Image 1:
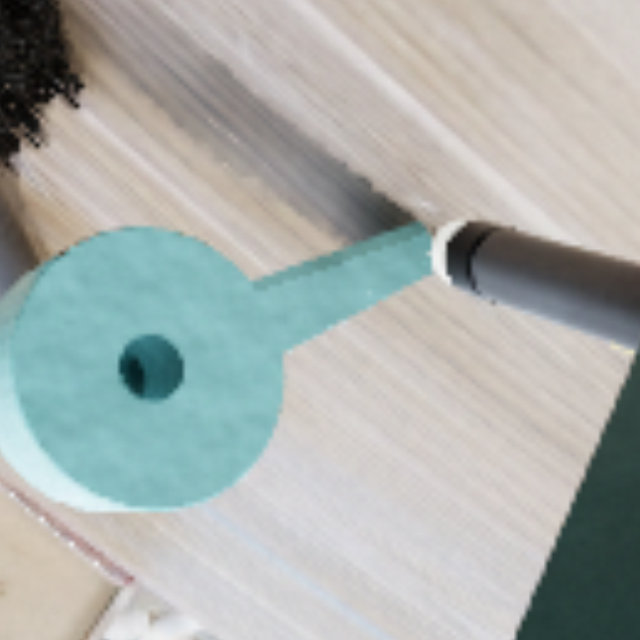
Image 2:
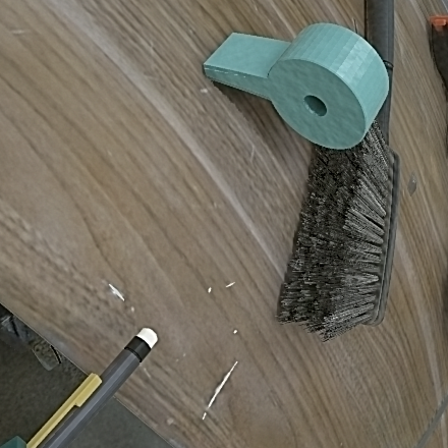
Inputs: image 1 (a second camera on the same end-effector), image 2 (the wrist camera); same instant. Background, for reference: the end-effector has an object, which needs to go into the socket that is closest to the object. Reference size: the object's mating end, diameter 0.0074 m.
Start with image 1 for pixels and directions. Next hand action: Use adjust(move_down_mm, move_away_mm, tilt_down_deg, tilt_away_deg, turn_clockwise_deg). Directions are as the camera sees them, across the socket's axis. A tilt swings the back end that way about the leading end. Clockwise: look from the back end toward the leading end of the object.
adjust(2.5, 1.5, -16, 5, 0)
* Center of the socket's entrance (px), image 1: [151, 367]
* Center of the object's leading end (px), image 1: [456, 250]
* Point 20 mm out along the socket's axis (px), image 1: [188, 357]
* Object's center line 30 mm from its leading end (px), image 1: [611, 298]
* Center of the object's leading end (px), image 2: [151, 333]
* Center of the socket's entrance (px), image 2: [315, 105]
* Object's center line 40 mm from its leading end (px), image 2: [72, 424]
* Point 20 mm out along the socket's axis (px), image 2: [294, 135]
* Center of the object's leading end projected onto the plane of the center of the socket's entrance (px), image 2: [318, 111]
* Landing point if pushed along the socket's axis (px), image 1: [138, 355]
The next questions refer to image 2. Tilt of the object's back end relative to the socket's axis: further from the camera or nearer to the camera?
Nearer
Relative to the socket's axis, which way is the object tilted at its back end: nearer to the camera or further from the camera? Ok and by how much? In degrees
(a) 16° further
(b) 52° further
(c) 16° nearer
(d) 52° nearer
c
